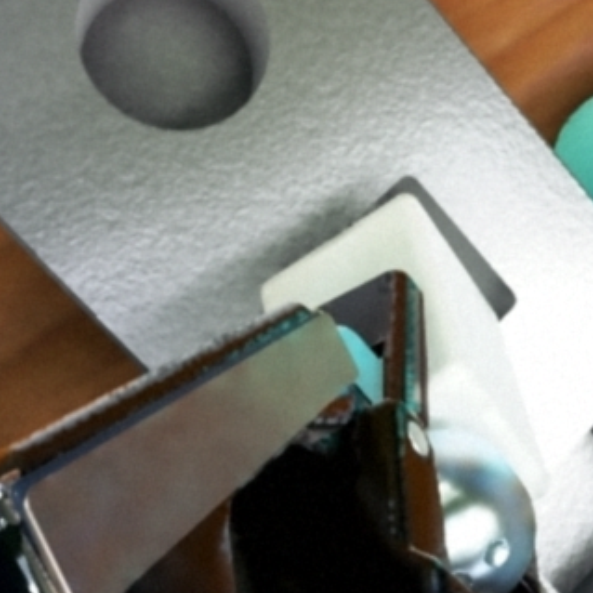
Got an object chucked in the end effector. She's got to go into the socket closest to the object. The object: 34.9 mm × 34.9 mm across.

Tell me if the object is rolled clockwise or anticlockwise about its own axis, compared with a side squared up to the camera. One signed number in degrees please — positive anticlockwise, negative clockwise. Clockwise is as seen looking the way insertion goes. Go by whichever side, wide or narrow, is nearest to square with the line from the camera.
19
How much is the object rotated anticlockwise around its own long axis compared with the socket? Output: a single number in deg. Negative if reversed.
-4
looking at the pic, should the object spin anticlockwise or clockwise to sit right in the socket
anticlockwise
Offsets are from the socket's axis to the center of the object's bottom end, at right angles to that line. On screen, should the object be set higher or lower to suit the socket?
higher
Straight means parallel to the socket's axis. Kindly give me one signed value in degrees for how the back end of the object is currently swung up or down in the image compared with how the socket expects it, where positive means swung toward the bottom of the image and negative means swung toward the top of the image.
+28°
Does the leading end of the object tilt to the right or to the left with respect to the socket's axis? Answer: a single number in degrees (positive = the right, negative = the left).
6
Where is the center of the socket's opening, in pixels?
(405, 295)
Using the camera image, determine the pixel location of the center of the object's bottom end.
(381, 303)
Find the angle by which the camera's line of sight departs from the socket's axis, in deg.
16°
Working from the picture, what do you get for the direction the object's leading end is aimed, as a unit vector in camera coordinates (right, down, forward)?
[-0.17, -0.46, 0.87]
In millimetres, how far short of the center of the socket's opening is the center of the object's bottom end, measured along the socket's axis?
11 mm
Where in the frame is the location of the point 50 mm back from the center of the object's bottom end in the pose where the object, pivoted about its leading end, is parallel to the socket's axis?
(465, 295)
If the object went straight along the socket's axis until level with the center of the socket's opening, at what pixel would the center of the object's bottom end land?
(367, 304)
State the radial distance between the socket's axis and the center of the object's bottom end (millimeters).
8 mm
